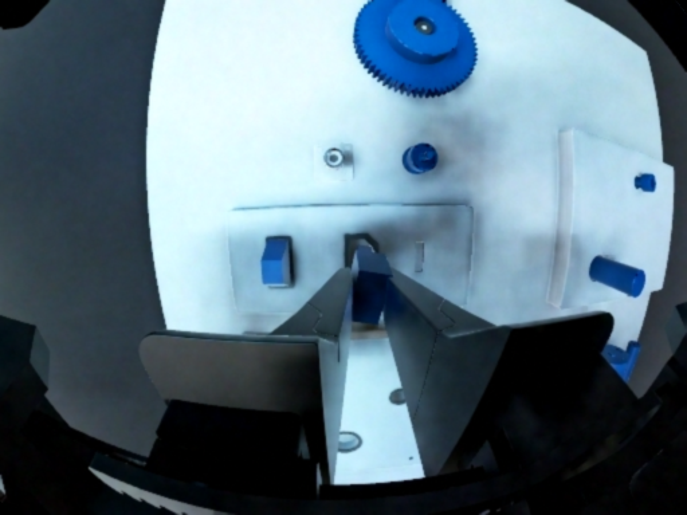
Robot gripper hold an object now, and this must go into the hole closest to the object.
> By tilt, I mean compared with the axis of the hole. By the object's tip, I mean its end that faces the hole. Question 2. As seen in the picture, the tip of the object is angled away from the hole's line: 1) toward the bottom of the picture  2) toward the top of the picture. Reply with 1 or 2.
2
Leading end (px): (362,263)
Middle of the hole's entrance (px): (361,259)
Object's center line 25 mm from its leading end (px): (368,296)
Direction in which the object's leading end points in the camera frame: [-0.03, -0.44, 0.90]

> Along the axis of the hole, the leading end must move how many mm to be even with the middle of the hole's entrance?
Unclear from nearly end-on: probably 4 to 18 mm. A look from the side would settle it.
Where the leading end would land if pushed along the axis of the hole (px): (360,258)
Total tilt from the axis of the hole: 13 degrees
